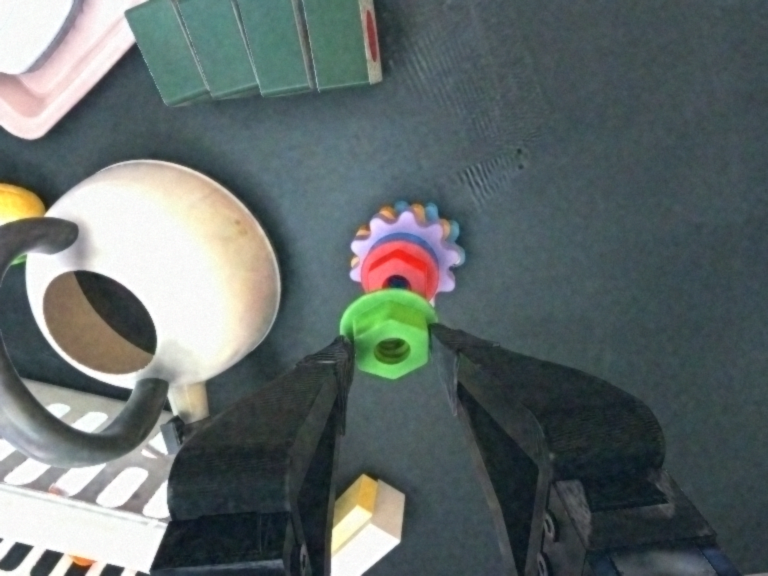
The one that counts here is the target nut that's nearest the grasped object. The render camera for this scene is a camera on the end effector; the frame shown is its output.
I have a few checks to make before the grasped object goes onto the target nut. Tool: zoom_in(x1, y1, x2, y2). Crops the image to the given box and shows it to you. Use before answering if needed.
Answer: zoom_in(300, 210, 490, 400)
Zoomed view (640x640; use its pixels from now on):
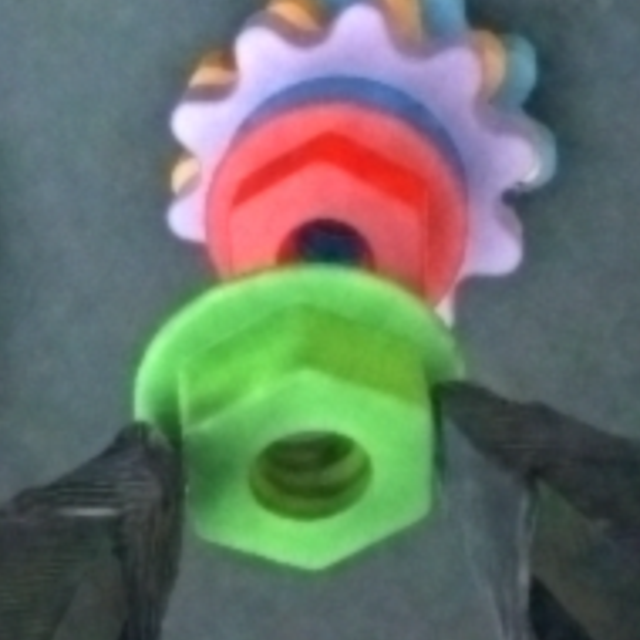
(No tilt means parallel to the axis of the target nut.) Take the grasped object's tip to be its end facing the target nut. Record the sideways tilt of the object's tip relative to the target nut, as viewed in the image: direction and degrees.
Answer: Left, 14°
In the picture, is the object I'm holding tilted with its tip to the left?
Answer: Yes
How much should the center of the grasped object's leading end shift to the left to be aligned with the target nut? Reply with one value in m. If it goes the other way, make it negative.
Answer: +0.0004
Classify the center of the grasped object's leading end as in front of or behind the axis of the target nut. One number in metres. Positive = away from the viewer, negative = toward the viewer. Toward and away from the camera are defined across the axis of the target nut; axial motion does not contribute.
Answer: +0.0001
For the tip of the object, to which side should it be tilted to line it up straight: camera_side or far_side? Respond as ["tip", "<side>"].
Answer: ["tip", "far_side"]
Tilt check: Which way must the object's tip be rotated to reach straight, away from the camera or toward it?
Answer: The tip must be rotated 8° away from the camera.
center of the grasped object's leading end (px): (299, 390)
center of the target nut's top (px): (325, 265)
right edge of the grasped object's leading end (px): (457, 403)
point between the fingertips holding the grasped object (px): (305, 431)
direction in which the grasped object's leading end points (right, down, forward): [-0.08, -0.59, 0.81]
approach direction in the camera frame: [0.13, -0.42, 0.90]
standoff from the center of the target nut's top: 0.0304 m
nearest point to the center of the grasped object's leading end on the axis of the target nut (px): (295, 388)
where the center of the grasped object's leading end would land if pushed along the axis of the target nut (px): (328, 267)
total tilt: 16 degrees
